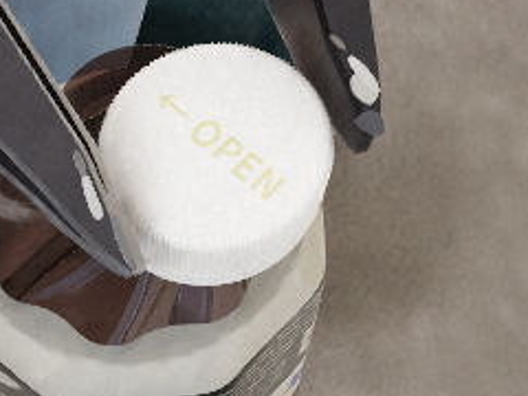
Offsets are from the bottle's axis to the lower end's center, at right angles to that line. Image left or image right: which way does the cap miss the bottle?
Image right
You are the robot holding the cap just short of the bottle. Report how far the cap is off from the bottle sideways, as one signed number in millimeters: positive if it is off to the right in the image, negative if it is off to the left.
+9.7 mm
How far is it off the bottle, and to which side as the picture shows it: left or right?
9.7 mm to the right
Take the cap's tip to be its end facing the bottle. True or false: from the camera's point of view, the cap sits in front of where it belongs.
True
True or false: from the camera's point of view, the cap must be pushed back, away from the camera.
True
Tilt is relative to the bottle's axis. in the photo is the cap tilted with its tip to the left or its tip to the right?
left
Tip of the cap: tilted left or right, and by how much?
Left by 2°
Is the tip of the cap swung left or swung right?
It's swung left.
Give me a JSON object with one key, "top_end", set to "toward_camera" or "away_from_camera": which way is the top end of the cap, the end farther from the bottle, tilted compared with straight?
{"top_end": "toward_camera"}
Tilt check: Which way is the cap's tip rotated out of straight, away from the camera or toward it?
The tip is rotated 4° away from the camera.
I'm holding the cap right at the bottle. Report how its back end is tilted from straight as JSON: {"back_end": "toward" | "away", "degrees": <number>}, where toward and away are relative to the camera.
{"back_end": "toward", "degrees": 4}
